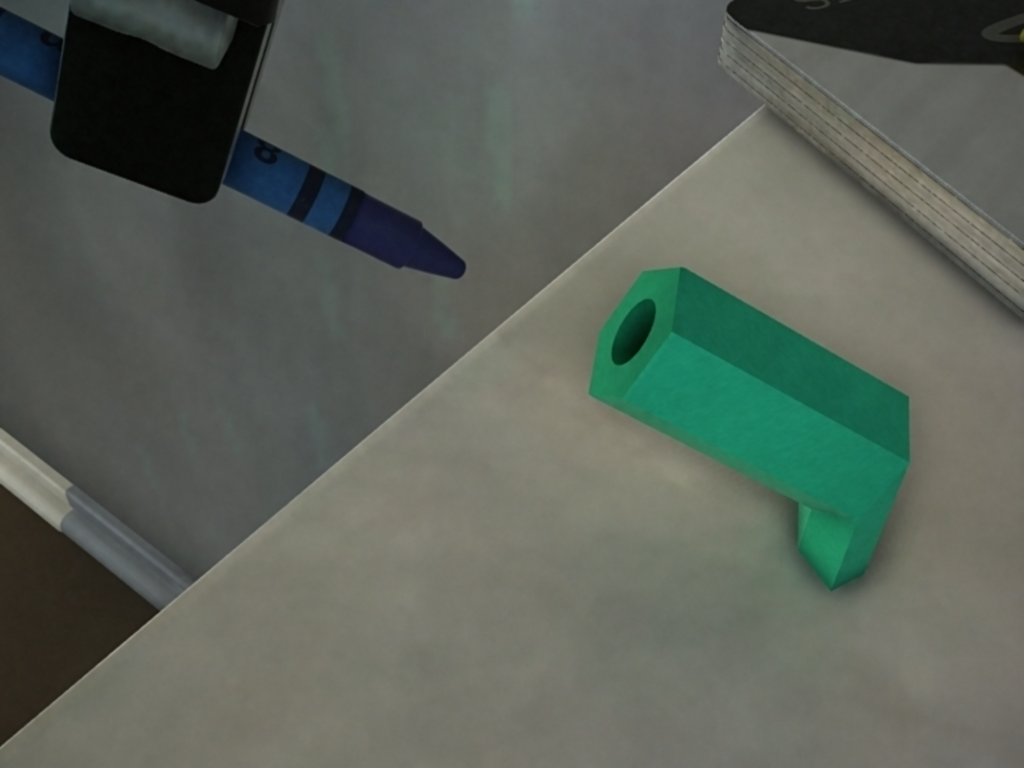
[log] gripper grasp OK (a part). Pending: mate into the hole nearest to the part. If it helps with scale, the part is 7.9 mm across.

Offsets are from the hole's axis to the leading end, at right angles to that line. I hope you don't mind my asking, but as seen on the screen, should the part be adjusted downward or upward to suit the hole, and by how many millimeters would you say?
Upward, 4.0 mm
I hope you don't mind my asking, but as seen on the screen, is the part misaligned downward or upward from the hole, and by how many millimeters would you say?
Downward, 4.0 mm
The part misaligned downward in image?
Yes
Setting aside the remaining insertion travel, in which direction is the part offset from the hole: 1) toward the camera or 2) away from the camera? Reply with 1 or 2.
2
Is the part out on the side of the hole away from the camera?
Yes
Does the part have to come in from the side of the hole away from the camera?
Yes
